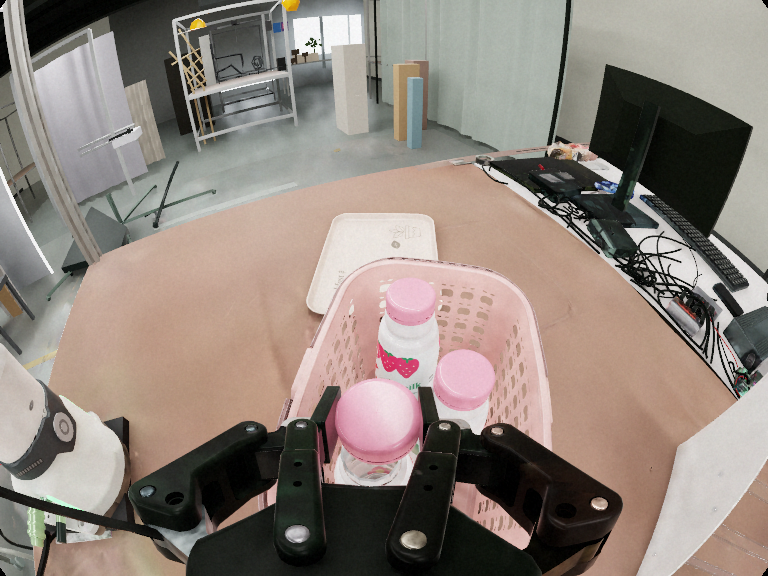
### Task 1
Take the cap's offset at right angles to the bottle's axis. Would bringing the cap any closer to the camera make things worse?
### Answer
No
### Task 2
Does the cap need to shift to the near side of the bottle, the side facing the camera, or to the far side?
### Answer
near
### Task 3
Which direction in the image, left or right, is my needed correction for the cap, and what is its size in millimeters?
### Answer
Left, 6 mm
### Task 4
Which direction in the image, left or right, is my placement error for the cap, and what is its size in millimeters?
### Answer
Right, 6 mm
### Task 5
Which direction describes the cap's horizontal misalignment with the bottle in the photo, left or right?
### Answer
Right
